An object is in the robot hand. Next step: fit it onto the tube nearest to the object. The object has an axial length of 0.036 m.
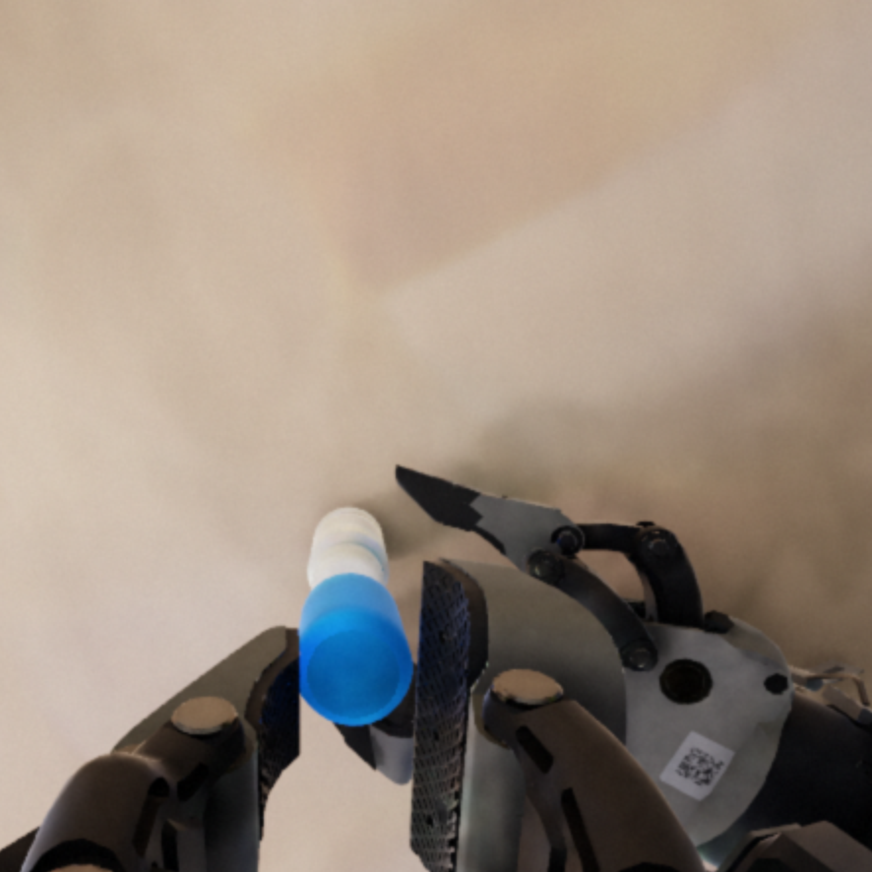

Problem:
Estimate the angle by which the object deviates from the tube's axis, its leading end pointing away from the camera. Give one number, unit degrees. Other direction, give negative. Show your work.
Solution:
Leading end at (349, 620)
30 mm back along its center line: (352, 663)
If it were straight, that would be at (350, 673)
The difference has a component of 9.5 px toward the camera
At about 4.46 px/mm, that's 9.5 / 4.46 = 2.1 mm
Its back end leans asin(2.1 / 30) = 4° that way, so its leading end points away from the camera
=> 4
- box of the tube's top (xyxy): [311, 554, 385, 625]
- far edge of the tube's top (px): (348, 625)
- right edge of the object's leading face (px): (398, 620)
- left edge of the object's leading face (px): (300, 620)
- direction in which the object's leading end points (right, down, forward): [0.04, -0.19, 0.98]
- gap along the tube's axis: 25.4 mm
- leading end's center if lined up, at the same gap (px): (348, 622)
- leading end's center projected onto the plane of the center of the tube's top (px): (349, 588)
